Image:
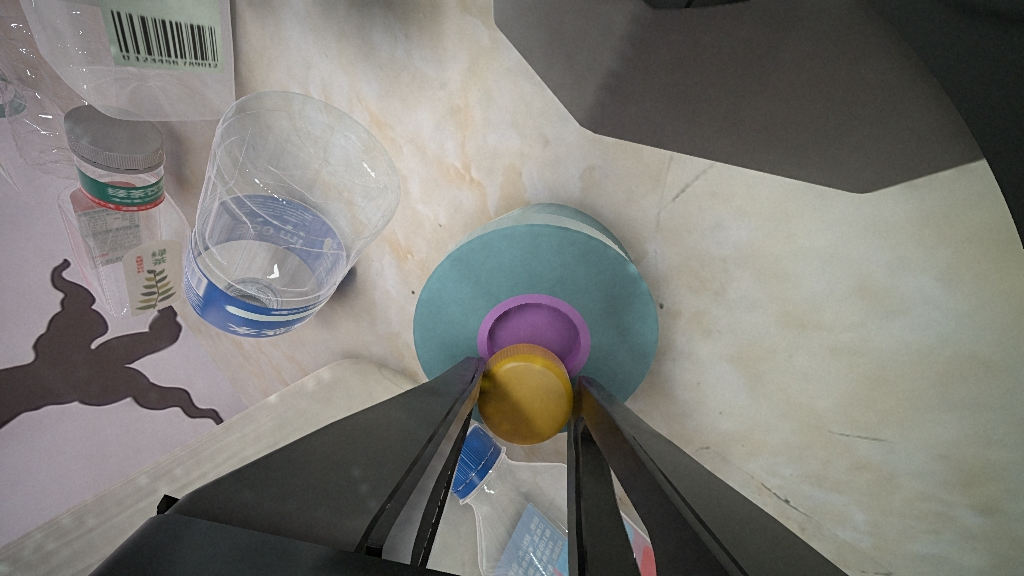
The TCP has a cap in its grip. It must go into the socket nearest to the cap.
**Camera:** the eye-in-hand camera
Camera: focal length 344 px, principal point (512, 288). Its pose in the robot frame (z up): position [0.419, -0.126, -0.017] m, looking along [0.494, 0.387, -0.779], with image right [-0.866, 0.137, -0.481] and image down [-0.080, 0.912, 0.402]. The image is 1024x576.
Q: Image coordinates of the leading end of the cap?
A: (524, 387)
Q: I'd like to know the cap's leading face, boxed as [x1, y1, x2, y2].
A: [478, 343, 569, 429]
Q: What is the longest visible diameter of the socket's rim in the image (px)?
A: 94
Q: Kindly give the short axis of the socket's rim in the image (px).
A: 80
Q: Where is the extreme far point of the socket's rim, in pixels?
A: (532, 383)
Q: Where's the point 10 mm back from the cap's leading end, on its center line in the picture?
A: (525, 401)
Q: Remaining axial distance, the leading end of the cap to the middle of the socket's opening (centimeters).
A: 0.52 cm
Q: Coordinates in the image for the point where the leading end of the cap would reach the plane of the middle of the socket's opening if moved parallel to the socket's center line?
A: (524, 377)
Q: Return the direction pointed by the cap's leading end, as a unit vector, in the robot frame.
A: [0.51, 0.26, -0.82]
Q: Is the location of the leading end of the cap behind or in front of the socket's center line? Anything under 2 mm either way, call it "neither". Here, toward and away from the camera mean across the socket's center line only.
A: Behind
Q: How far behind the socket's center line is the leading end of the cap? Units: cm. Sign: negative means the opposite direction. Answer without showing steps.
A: 1.29
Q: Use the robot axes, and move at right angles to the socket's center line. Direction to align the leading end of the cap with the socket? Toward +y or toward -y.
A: -y
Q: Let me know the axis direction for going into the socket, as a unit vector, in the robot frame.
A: [0.44, 0.00, -0.90]
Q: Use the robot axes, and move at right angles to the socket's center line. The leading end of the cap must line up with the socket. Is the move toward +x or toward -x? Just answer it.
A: -x
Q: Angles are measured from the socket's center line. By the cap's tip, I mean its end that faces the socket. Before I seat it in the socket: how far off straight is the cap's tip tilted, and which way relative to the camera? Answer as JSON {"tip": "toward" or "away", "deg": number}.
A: {"tip": "away", "deg": 15.5}
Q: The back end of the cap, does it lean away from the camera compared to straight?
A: No
